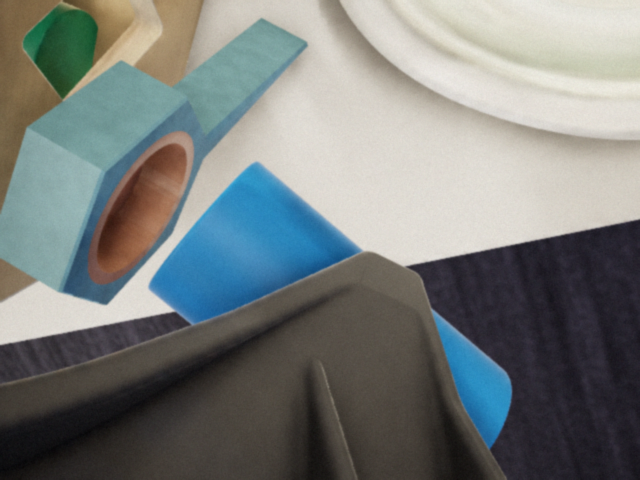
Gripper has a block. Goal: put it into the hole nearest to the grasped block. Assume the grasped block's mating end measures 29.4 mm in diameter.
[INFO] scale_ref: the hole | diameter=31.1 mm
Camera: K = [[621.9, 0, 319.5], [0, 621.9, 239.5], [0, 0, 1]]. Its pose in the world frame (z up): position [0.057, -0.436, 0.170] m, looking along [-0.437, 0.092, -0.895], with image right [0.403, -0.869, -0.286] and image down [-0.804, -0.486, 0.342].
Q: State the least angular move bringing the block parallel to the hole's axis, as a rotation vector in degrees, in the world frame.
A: [-5, 0, 15]
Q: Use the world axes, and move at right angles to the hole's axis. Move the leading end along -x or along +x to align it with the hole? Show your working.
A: Move toward the bottom of the picture ≈ 3.1 mm, along [-0.86, 0.00, 0.51]
Move to the far side ≈ 20.8 mm, along [-0.51, 0.00, -0.86]
x: 3.1 × -0.86 + 20.8 × -0.51 = -13.3 mm
Final answer: -x
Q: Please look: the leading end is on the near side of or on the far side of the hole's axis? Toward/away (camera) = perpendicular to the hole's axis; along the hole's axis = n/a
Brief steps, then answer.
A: Leading end at x=202, y=223, hole at x=145, y=208
Gap along the axis ≈ 18.1 mm
Pushed straight in, it lands at x=117, y=174
Its miss has a component of 41.4 px to the near side
Scale that way ≈ 1.99 px/mm
Offset = 41.4 / 1.99 = 20.8 mm
Final answer: Near side
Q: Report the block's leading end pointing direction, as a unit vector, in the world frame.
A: [0.25, 0.96, 0.08]
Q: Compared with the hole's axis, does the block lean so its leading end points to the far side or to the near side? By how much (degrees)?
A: Near side, 12°
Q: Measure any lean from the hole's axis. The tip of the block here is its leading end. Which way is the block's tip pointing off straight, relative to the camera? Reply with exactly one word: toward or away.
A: toward
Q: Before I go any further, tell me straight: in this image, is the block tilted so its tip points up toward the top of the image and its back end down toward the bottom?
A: Yes
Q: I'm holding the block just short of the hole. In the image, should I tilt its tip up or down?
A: Down
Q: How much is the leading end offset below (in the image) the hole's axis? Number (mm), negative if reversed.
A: -3.1
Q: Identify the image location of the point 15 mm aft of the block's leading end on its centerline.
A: x=267, y=277
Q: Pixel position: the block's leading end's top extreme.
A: x=256, y=160
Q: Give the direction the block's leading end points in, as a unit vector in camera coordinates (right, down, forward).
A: [-0.76, -0.64, -0.09]
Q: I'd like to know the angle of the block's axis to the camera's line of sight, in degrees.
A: 86°
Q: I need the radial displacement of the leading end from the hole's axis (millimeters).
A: 21.0 mm
